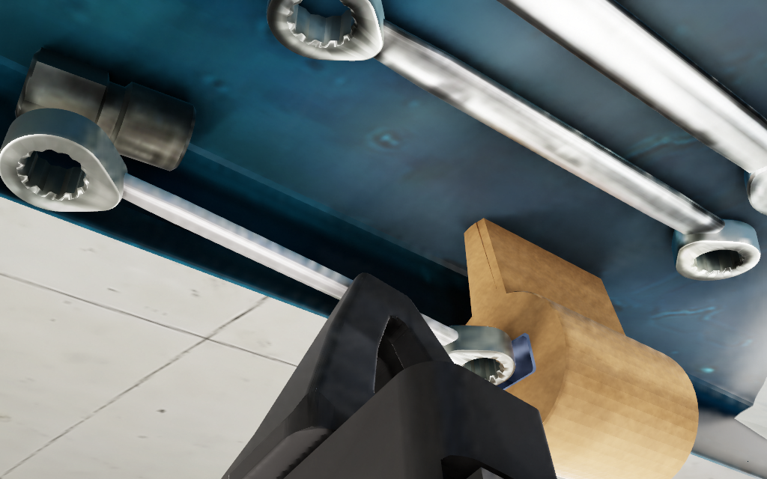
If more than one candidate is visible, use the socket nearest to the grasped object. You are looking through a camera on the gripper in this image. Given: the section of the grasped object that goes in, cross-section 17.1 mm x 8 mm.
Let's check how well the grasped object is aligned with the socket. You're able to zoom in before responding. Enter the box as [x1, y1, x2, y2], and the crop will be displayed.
[410, 300, 570, 460]
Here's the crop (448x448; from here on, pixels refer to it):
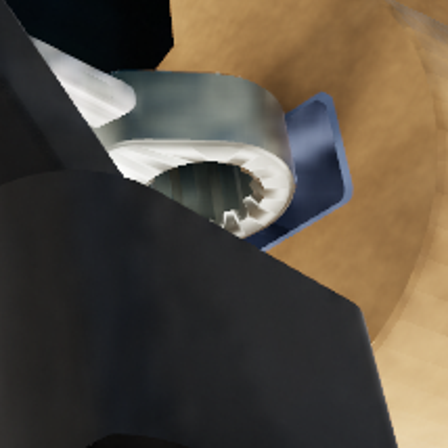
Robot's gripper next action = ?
Tilt the grasped object's back end 3 degrees toward the bottom of the picture and 3 degrees to the near side, pivoting on its leading end. Move the grasped object 2 mm to the far side. Then slide it straight in.
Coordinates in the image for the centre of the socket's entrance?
[255, 194]
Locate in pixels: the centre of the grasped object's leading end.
[262, 192]
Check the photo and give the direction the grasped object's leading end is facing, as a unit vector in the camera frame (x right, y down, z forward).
[0.78, 0.40, 0.48]
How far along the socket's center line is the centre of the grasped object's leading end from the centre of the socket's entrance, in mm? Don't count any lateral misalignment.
1 mm
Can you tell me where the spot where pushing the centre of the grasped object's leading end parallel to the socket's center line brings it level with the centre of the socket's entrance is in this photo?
[271, 195]
